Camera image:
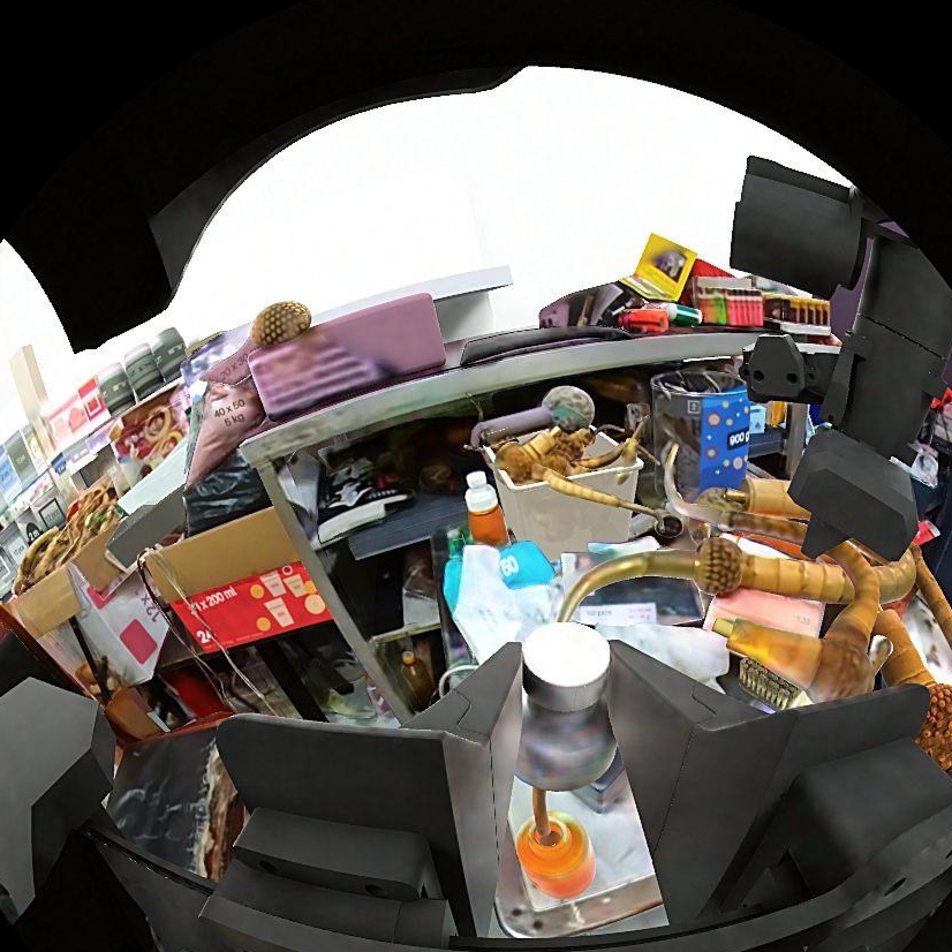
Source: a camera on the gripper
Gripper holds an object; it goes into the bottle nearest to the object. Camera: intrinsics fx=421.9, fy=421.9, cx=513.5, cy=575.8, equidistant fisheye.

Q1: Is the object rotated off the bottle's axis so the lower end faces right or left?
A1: left
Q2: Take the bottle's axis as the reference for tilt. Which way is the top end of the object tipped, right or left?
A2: It's tipped right.
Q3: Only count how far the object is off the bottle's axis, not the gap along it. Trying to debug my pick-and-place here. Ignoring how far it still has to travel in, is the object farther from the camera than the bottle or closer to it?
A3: Closer
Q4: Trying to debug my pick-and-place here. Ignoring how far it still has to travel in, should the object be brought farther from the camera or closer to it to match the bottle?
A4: Farther
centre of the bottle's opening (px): (548, 833)
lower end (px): (543, 830)
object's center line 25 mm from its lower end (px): (545, 812)
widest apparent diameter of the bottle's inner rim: 28 px
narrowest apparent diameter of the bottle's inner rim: 25 px
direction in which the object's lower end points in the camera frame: [0.02, 0.81, 0.58]
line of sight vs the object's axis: 20°
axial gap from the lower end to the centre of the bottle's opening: 14.5 mm
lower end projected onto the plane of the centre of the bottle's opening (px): (546, 838)
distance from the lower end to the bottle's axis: 3.0 mm
